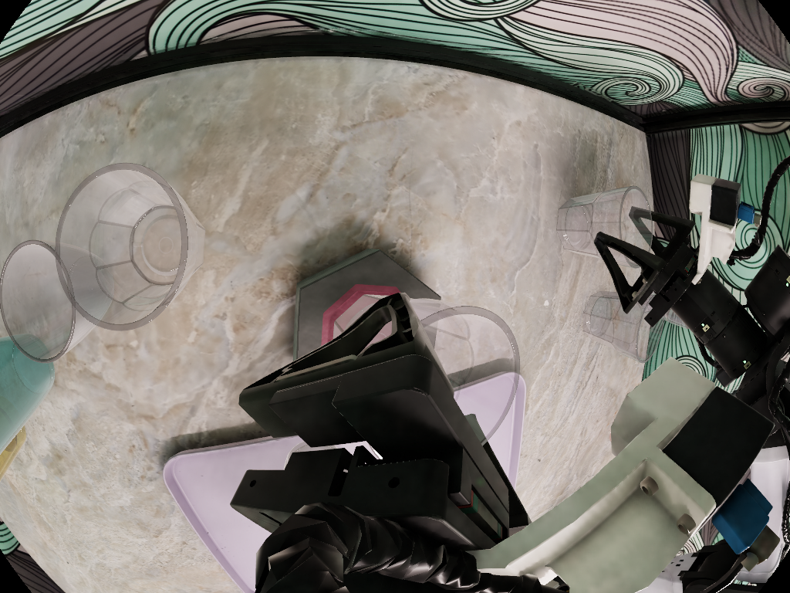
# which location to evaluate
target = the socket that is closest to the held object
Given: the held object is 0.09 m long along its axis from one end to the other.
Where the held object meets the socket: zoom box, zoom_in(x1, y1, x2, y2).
zoom_in(270, 260, 440, 430)
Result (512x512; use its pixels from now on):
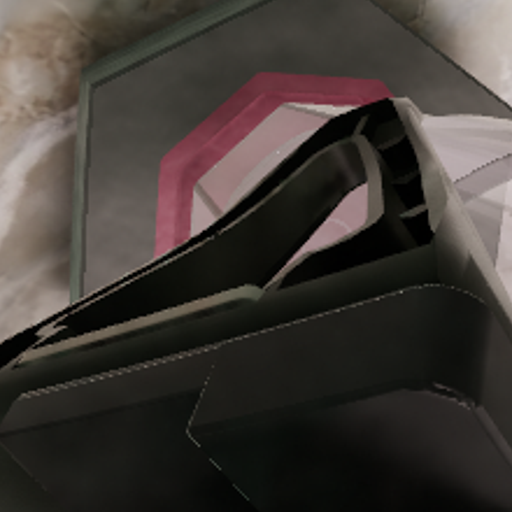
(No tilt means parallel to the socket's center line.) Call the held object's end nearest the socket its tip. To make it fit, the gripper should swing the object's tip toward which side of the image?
Right
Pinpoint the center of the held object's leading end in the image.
(321, 240)
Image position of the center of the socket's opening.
(306, 226)
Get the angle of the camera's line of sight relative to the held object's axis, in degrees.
29°
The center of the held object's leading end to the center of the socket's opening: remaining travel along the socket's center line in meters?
0.0182 m
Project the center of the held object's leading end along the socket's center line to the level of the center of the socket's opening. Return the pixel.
(298, 218)
